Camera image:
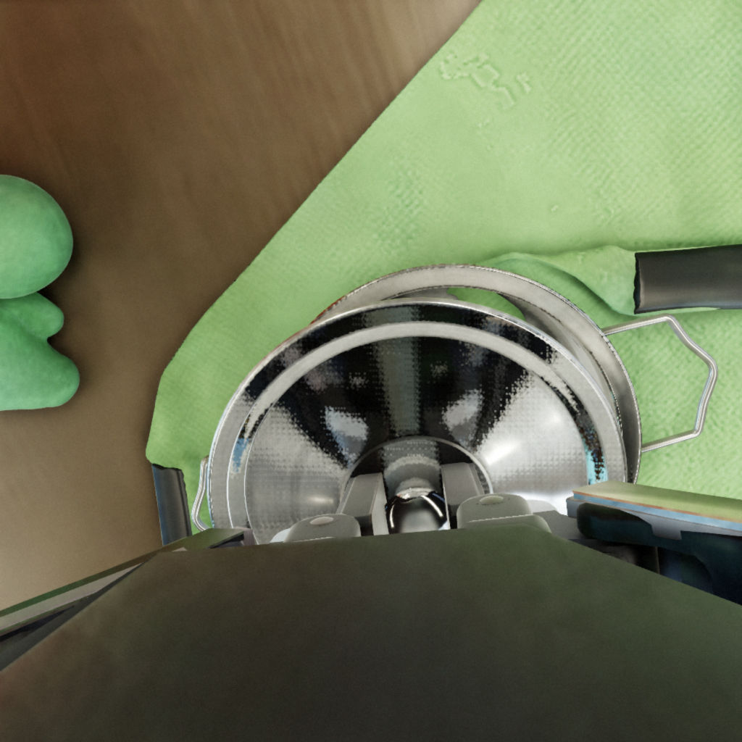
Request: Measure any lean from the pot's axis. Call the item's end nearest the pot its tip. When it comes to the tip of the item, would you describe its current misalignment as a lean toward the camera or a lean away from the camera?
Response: Toward
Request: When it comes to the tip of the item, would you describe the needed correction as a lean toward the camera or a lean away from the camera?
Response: Away
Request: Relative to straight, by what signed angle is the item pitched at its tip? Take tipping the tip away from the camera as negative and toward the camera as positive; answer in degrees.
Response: +8°
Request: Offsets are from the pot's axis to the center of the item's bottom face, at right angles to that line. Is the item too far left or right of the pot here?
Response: left
